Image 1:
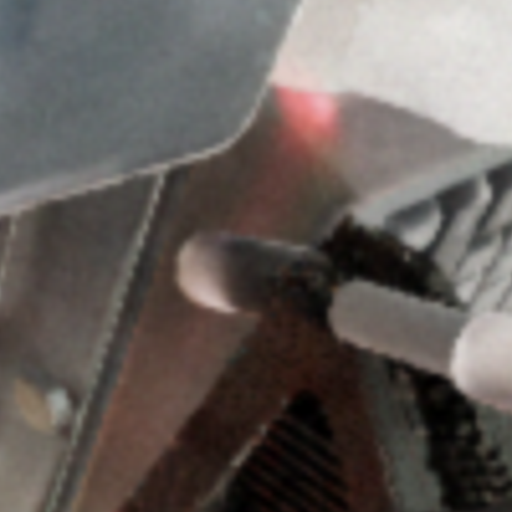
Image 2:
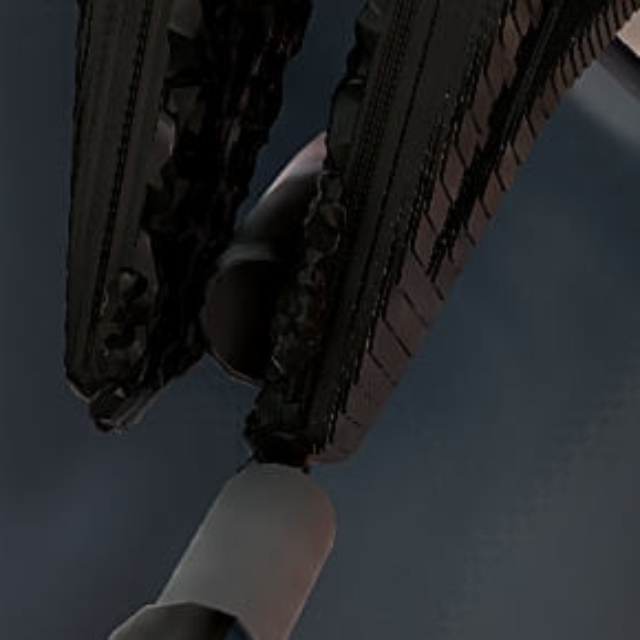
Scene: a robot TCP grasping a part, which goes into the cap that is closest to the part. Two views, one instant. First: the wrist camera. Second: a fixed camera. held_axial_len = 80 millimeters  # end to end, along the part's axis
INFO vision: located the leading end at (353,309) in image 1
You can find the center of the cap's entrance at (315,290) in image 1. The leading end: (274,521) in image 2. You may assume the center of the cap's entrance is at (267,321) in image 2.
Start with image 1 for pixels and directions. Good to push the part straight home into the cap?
Not yet. Tilt the part's tail end 4 degrees up in the image, pivoting on its leading end. Move the part 0.14 cm up in the image and 0.82 cm farther from the camera. Then push it straight in.
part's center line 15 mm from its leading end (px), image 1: (430,336)
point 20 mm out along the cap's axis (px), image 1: (413,311)
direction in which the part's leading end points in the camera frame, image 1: [-0.69, -0.14, 0.71]
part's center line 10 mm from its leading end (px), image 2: (242,583)
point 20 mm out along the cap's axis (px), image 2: (183,435)
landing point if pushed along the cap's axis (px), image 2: (342,415)
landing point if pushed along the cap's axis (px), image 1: (268,291)
